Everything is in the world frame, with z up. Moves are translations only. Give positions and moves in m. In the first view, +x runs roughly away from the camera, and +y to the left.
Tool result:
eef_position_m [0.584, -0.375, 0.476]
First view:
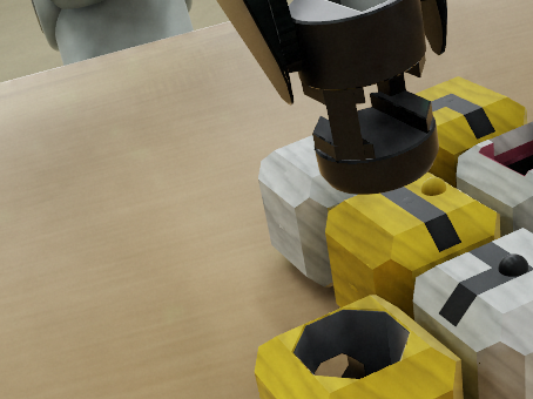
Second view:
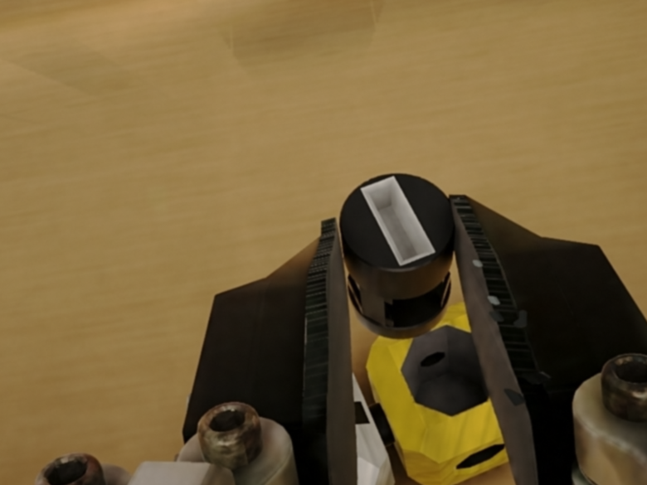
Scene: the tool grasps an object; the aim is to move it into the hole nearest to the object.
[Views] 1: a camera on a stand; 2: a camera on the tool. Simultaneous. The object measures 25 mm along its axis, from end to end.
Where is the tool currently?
[0.584, -0.375, 0.476]

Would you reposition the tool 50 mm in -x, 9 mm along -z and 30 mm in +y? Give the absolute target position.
[0.534, -0.345, 0.467]

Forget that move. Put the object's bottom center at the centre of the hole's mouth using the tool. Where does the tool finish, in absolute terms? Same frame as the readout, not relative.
[0.584, -0.367, 0.446]
